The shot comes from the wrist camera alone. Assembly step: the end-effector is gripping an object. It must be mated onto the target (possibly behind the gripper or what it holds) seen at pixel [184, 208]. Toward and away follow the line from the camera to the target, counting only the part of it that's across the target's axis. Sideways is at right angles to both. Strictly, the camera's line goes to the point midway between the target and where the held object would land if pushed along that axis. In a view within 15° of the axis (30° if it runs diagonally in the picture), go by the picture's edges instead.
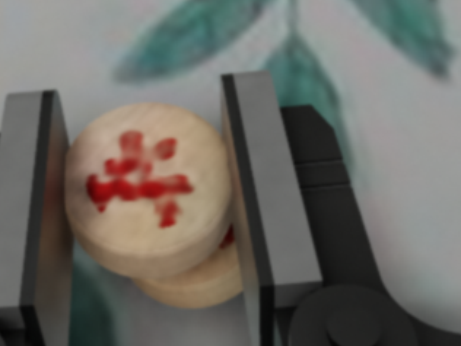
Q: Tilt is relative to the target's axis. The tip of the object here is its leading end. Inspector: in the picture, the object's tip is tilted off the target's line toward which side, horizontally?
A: Left
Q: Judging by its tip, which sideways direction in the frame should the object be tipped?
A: Right
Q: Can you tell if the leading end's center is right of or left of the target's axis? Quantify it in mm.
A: left, 4 mm
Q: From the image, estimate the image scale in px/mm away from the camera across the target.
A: 5.9
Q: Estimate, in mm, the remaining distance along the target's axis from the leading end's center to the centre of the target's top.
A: 4 mm
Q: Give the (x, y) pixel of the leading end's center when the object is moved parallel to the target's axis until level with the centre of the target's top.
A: (157, 215)
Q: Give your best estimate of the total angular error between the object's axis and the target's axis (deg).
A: 9°
